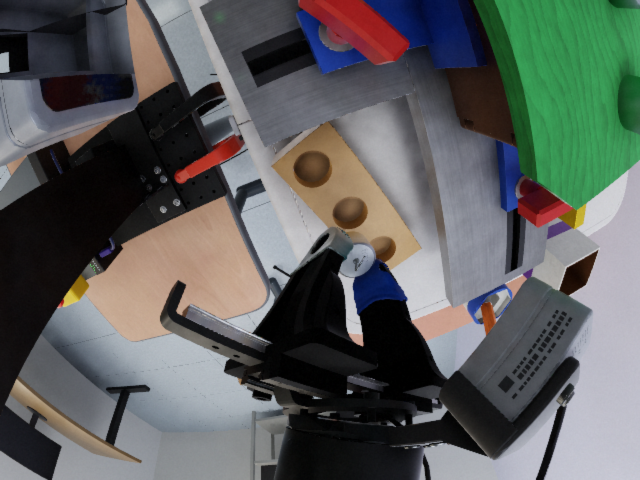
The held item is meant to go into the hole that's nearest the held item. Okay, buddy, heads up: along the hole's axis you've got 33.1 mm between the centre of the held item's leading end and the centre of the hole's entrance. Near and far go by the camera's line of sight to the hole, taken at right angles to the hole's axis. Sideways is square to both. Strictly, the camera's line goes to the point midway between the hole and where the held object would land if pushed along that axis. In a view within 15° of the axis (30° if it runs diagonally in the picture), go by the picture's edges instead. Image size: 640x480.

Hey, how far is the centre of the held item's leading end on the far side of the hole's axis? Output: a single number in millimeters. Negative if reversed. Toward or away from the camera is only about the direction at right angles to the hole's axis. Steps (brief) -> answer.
Leading end at (349, 248), hole at (350, 213)
Gap along the axis ≈ 33.1 mm
Pushed straight in, it lands at (340, 224)
Its miss has a component of 6.7 px away from the camera
Scale that way ≈ 1.23 px/mm
Offset = 6.7 / 1.23 = 5.4 mm
Answer: 5.4
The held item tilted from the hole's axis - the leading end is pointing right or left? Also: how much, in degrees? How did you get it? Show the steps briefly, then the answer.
Leading end at (349, 248)
20 mm back along its center line: (359, 265)
If it were straight, that would be at (355, 267)
The difference has a component of 3.5 px right
At about 1.77 px/mm, that's 3.5 / 1.77 = 2.0 mm
Its tail end leans asin(2.0 / 20) = 6° that way, so its leading end points left
Answer: 6° left
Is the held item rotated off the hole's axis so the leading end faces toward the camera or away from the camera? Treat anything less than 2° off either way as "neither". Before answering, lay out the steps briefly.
If it were straight, the held item would be seen about 34° from end-on
It's seen about 34° from end-on
Its tail end leans 34 - 34 = 0°
Answer: neither
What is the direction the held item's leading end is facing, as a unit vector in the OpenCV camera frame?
[-0.19, -0.46, 0.87]
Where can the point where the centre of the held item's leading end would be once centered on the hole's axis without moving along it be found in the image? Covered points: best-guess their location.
(360, 236)
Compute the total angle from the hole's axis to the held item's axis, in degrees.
6
